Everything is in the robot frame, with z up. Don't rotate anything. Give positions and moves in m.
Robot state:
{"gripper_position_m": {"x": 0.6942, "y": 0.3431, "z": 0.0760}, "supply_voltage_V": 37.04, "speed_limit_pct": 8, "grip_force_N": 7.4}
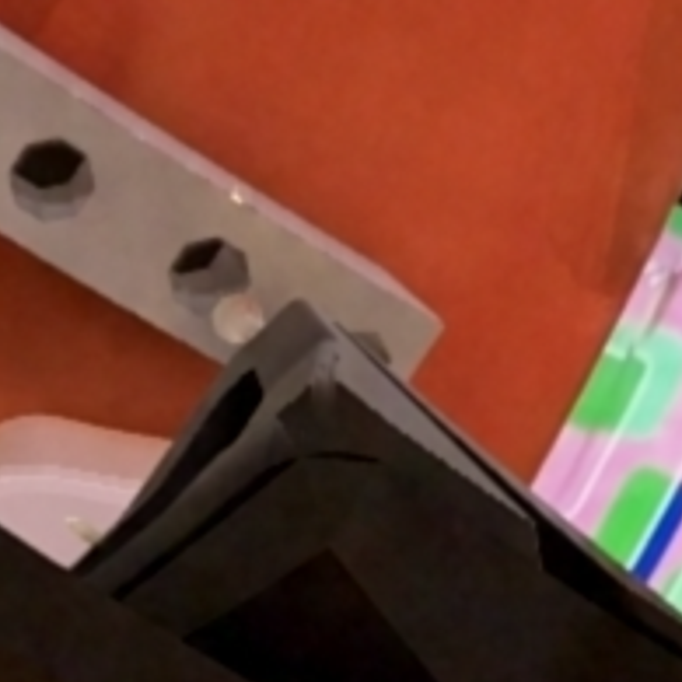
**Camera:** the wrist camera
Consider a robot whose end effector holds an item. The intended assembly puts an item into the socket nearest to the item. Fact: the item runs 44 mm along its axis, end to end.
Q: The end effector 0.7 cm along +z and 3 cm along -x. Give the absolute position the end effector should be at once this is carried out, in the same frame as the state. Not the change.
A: {"x": 0.6642, "y": 0.3431, "z": 0.0830}
